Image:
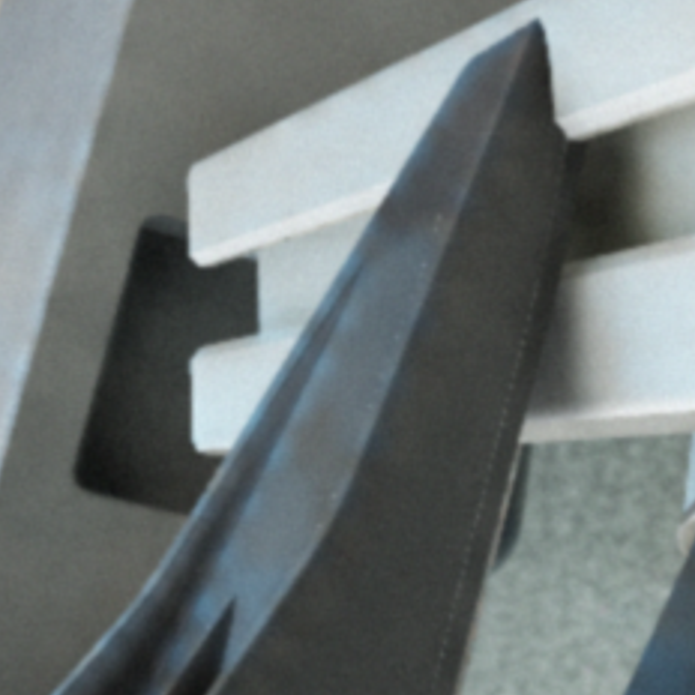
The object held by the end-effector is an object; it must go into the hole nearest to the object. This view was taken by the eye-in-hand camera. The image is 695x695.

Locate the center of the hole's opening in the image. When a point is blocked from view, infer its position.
(243, 383)
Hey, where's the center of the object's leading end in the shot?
(334, 305)
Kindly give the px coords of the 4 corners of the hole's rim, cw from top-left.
(144, 209), (408, 285), (340, 553), (67, 486)
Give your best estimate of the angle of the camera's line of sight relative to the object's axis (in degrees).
17
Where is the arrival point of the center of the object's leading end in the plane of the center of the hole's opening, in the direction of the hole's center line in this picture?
(250, 323)
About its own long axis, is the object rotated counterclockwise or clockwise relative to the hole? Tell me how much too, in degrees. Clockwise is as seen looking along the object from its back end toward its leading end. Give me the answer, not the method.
16 deg counterclockwise
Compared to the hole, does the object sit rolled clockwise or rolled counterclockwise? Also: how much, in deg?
16 deg counterclockwise
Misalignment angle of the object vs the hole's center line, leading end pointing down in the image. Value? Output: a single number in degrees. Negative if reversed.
0
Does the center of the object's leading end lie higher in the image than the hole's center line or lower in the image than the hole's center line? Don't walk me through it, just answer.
Higher
